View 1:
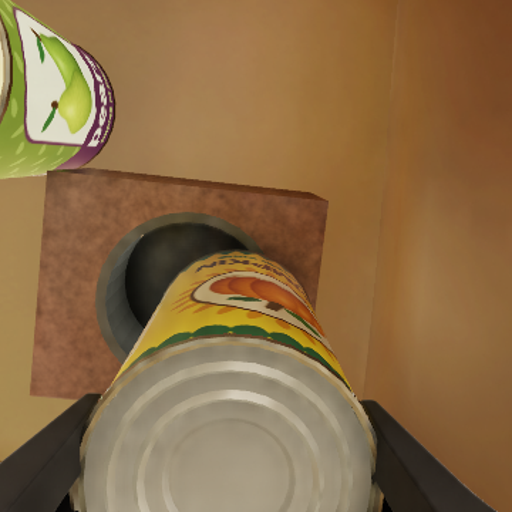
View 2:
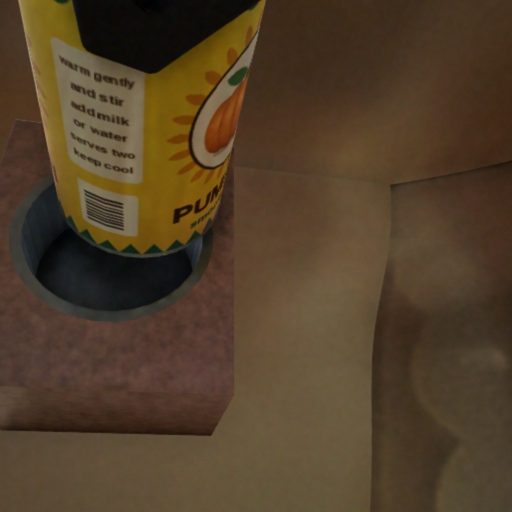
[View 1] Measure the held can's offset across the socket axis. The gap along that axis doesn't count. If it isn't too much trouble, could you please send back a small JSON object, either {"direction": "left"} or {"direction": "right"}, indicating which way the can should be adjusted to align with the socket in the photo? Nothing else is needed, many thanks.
{"direction": "left"}

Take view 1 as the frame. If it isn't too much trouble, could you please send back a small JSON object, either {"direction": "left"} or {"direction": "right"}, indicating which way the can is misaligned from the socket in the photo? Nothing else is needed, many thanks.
{"direction": "right"}

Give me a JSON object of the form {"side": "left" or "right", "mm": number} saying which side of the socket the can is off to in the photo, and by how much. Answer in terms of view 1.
{"side": "right", "mm": 18}

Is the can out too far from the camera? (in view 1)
Yes

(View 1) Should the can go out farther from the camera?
No

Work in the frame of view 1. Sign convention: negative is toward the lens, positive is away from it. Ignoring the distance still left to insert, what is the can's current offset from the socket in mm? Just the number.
5
